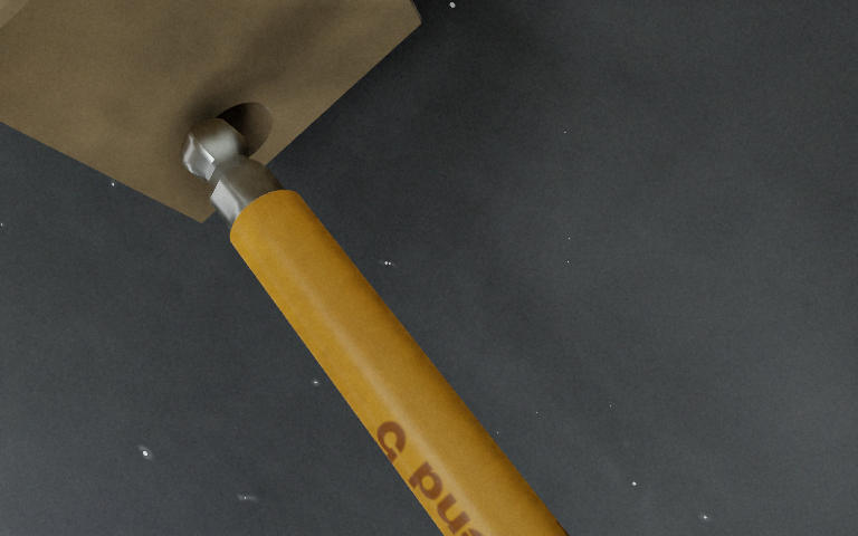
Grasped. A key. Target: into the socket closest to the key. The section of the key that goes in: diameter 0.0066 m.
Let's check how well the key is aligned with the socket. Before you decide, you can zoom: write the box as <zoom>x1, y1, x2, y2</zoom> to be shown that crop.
<zoom>0, 0, 400, 400</zoom>
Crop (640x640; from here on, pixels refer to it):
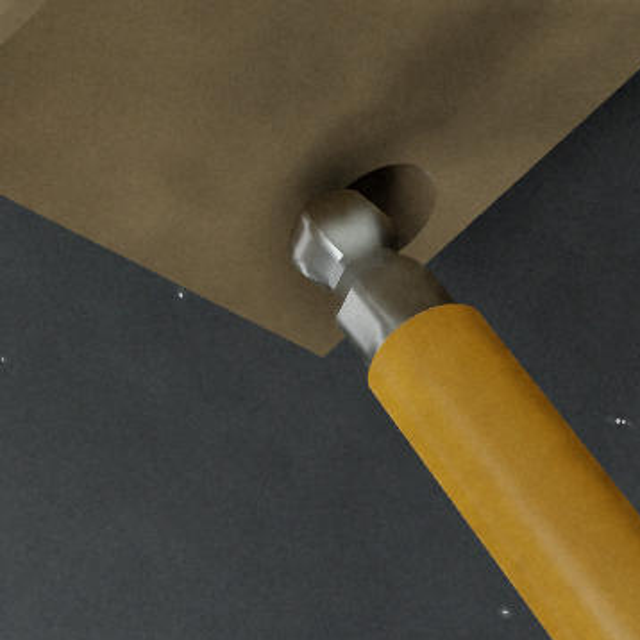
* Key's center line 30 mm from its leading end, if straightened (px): (612, 586)
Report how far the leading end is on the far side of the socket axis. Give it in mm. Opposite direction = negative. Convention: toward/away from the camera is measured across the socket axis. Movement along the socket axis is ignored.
-6.2
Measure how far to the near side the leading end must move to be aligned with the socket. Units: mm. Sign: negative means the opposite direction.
-6.2
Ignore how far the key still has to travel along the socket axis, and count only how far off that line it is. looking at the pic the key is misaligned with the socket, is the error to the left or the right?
to the left
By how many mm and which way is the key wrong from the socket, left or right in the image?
2.7 mm left
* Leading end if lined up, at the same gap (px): (395, 239)
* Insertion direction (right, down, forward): [-0.61, -0.72, 0.33]
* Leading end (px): (325, 218)
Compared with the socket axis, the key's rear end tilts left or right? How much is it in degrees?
Left, 0.6°
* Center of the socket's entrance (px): (377, 217)
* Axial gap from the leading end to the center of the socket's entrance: 2.2 mm
